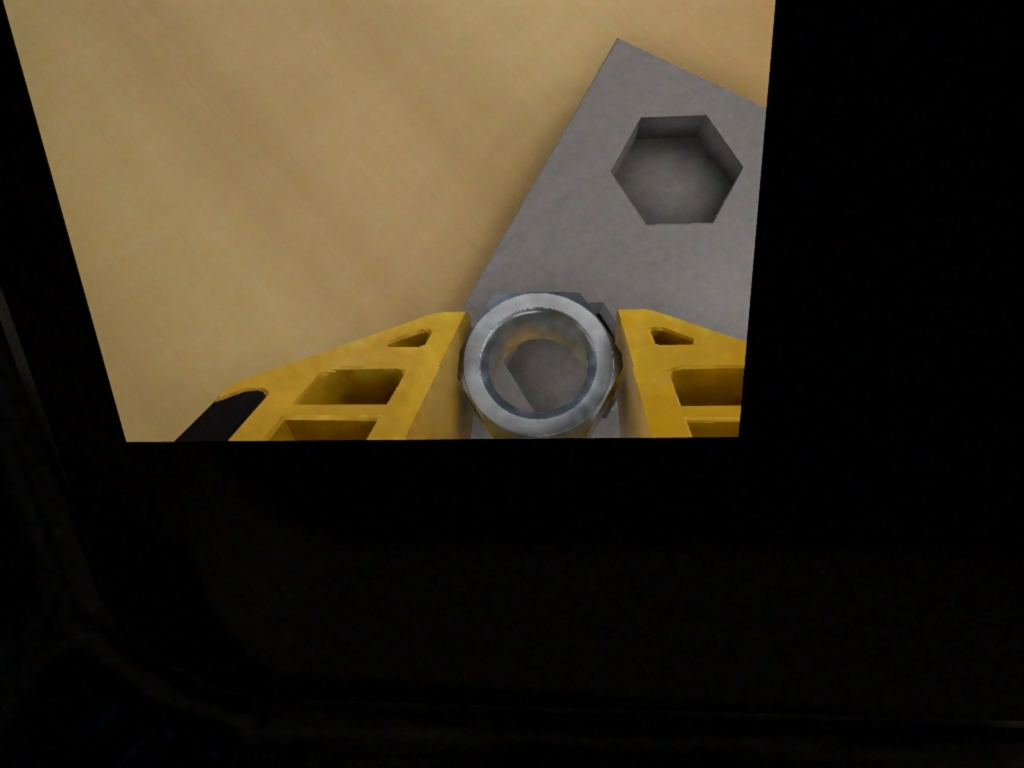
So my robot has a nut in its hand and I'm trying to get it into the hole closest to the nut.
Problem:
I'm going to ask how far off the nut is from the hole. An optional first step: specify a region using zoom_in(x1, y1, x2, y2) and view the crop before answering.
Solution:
zoom_in(380, 290, 700, 610)
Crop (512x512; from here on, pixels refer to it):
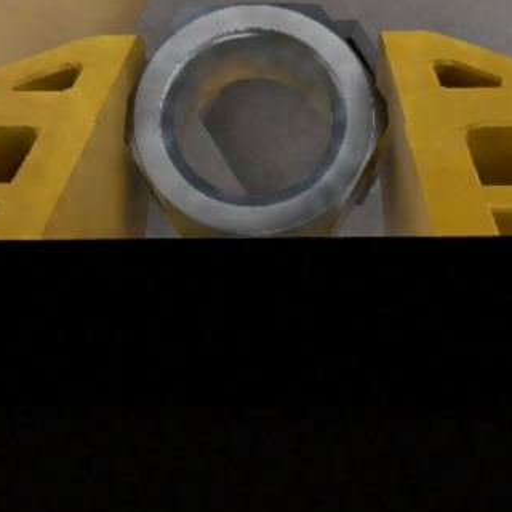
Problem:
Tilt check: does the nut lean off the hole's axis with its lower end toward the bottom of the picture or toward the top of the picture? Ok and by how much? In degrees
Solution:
Down, 8.0°
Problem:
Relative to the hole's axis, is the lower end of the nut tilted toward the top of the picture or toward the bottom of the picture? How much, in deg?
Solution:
Down, 8.0°
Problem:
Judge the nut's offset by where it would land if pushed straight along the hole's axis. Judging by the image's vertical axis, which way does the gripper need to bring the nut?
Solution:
Up
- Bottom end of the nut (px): [256, 151]
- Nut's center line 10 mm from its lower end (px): [252, 120]
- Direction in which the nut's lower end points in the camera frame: [0.07, 0.28, 0.96]
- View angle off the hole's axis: 10.4°
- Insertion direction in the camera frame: [0.05, 0.14, 0.99]
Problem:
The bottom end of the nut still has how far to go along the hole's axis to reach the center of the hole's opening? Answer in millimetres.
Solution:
Unclear from nearly end-on: roughly 20 to 36 mm. A side view would help.
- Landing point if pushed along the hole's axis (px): [258, 185]
